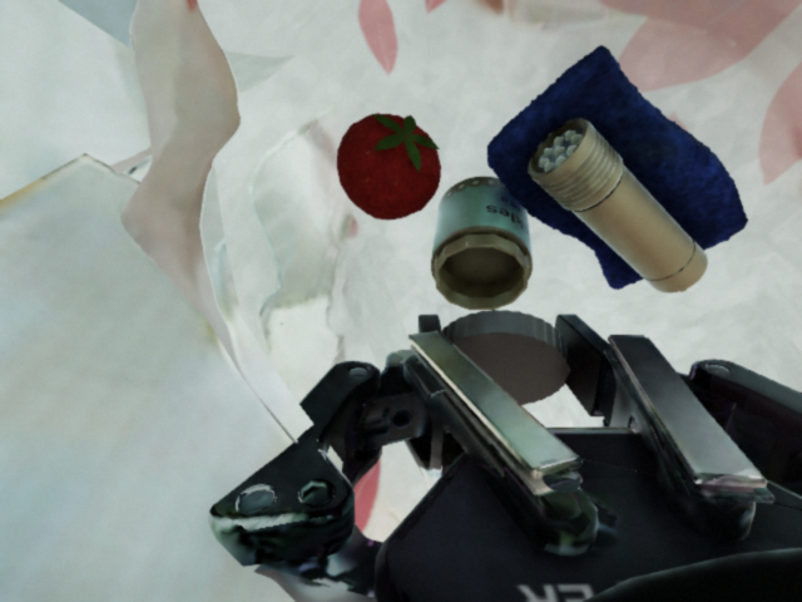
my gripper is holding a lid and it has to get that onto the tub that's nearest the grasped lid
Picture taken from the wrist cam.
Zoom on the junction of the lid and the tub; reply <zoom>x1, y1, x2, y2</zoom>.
<zoom>370, 200, 600, 430</zoom>
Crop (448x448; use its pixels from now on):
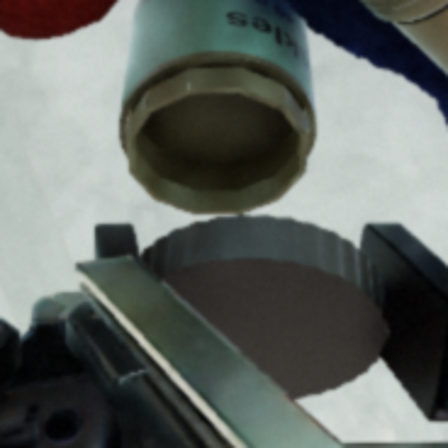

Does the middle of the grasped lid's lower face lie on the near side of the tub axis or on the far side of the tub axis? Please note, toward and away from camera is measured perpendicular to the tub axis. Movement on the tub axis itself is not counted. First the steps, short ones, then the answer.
Leading end at (250, 295), tub at (215, 157)
Gap along the axis ≈ 42.1 mm
Pushed straight on, it lands at (247, 145)
Its miss has a component of 11.5 px to the near side
Scale that way ≈ 3.08 px/mm
Offset = 11.5 / 3.08 = 3.7 mm
Final answer: near side

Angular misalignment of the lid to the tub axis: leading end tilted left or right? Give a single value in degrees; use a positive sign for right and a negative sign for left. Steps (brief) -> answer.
Leading end at (250, 295)
10 mm back along its center line: (251, 338)
If it were straight, that would be at (251, 338)
The difference has a component of 0.6 px left
At about 5.46 px/mm, that's 0.6 / 5.46 = 0.1 mm
Its tail end leans asin(0.1 / 10) = 1° that way, so its leading end points right
Final answer: +1
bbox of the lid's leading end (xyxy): [126, 213, 382, 361]
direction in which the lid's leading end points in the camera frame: [0.14, -0.74, 0.66]
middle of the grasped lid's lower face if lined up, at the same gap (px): (213, 305)
